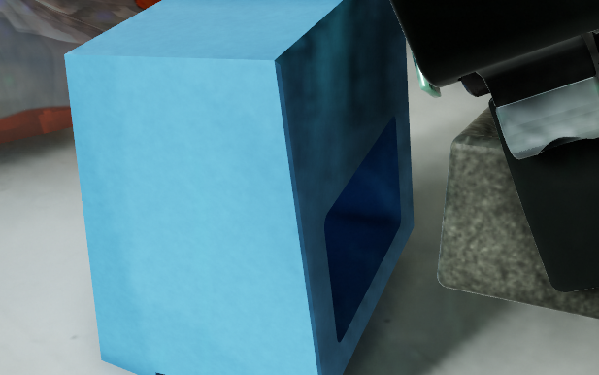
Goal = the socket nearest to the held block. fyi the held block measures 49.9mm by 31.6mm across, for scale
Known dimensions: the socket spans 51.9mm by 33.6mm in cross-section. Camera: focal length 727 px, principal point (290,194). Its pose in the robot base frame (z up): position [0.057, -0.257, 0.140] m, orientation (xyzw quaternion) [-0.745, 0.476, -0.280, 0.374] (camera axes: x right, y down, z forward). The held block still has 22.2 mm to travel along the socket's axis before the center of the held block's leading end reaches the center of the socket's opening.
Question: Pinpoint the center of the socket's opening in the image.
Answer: (368,221)

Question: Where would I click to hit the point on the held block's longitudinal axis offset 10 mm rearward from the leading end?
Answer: (512,188)

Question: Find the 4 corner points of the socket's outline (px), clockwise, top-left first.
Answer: (395,112), (401,223), (338,347), (323,219)

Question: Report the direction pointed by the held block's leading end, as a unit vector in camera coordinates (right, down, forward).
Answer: [-0.91, -0.16, 0.39]

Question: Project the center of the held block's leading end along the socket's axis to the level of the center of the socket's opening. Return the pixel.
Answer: (372,173)

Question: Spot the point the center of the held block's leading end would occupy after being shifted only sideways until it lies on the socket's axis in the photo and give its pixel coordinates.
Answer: (462,233)

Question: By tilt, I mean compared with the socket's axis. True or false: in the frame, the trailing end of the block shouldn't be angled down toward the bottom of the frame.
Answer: True

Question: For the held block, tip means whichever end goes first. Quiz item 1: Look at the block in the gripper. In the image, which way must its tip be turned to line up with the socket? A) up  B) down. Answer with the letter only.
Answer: B

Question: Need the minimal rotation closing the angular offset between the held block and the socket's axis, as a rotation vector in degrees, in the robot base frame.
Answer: [-3, 0, 1]

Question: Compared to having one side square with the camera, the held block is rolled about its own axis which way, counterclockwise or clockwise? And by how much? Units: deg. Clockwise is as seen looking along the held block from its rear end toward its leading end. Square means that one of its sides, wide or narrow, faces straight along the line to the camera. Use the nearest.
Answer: 17° counterclockwise

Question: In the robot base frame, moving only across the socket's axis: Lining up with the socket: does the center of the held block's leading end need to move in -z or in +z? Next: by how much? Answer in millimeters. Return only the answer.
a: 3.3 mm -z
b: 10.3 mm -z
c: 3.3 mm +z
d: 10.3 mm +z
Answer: b

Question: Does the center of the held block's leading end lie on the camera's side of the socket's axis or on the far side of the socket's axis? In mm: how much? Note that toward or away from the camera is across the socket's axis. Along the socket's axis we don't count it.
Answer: 1.4 mm to the camera's side

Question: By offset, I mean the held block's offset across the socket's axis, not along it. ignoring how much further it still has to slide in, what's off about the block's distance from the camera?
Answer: it's too close

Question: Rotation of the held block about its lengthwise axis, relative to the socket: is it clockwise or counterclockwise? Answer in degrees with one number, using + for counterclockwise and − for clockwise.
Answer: -14

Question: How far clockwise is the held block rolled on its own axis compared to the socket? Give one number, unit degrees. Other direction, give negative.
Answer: 14

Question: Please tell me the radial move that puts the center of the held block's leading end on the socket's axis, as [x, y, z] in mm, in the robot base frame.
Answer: [-5.0, -2.1, -10.3]

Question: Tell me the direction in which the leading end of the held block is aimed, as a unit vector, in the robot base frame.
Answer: [0.02, 0.99, -0.14]

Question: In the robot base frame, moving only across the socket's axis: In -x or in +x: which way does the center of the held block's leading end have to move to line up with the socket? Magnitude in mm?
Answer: 5.0 mm -x

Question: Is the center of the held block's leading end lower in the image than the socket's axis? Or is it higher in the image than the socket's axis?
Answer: Higher

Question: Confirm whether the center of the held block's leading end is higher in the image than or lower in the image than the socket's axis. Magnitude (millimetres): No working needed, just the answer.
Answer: 11.5 mm higher
